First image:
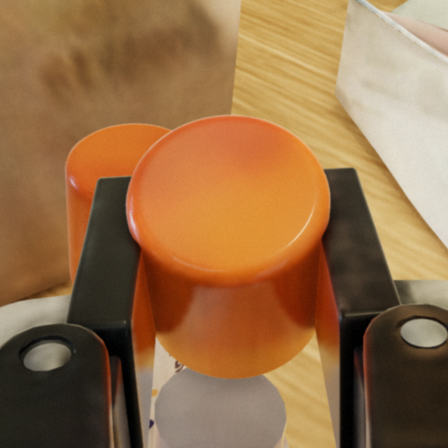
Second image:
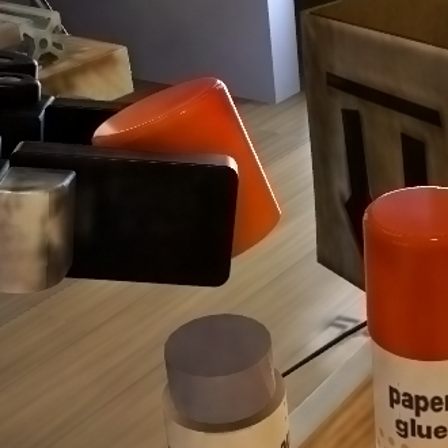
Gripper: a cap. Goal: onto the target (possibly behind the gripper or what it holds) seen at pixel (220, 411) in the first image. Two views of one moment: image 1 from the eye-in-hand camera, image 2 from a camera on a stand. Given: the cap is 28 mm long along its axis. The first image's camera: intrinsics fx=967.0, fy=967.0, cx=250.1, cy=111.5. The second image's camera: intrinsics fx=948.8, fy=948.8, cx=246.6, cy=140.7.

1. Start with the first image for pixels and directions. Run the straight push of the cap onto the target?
Not yet. Tilt the cap's upper end 3.8° to the right and 17.8° away from the viewer, pivoting on its bottom. Shift the cap 0.8 mm to the left and 2.2 mm toward the viewer. Then push it straight on.
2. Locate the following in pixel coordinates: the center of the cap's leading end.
[235, 295]
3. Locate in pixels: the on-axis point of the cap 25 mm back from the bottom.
[229, 201]
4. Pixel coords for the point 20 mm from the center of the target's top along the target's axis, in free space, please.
[227, 322]
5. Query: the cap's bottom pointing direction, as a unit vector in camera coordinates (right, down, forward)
[0.01, 0.63, 0.78]
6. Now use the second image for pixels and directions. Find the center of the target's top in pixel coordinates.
[217, 343]
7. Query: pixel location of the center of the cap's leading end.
[216, 239]
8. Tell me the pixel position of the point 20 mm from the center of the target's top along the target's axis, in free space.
[206, 254]
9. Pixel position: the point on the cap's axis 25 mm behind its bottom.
[161, 120]
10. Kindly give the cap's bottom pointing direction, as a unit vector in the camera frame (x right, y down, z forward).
[0.38, 0.88, 0.27]
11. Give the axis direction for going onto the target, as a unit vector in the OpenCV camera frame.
[0.09, 0.92, 0.37]
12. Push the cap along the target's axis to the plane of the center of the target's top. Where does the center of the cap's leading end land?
[228, 345]
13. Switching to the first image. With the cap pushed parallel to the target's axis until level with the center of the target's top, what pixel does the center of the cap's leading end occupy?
[226, 400]
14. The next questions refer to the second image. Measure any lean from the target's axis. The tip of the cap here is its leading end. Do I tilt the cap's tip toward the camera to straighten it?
No.
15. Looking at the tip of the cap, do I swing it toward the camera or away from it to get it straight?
Away
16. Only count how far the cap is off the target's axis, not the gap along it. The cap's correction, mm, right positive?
-2.1 mm
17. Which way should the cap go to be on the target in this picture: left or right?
left
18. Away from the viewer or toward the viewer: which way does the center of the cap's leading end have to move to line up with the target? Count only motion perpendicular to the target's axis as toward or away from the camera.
away
